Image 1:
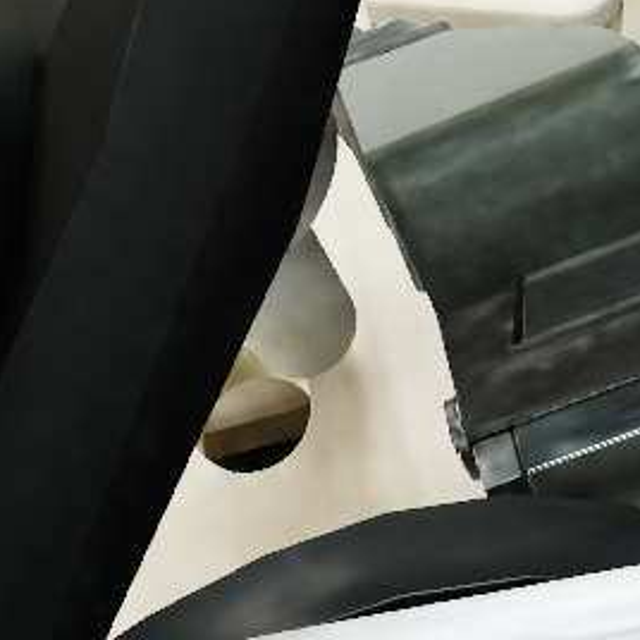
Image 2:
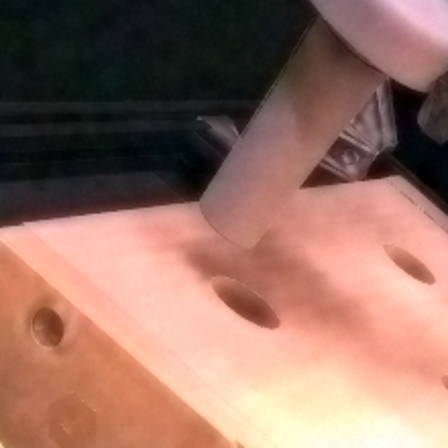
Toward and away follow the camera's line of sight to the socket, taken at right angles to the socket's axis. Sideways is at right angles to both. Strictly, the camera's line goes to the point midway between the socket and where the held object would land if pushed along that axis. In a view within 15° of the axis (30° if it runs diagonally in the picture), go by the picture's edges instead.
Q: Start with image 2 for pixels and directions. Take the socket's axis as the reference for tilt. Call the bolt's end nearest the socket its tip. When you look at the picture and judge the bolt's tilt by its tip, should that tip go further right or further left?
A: The tip should go further right.
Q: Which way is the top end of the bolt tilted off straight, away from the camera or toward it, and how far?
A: Toward the camera, 5 degrees
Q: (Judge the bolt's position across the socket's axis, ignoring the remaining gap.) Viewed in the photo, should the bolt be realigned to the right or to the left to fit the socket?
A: Right
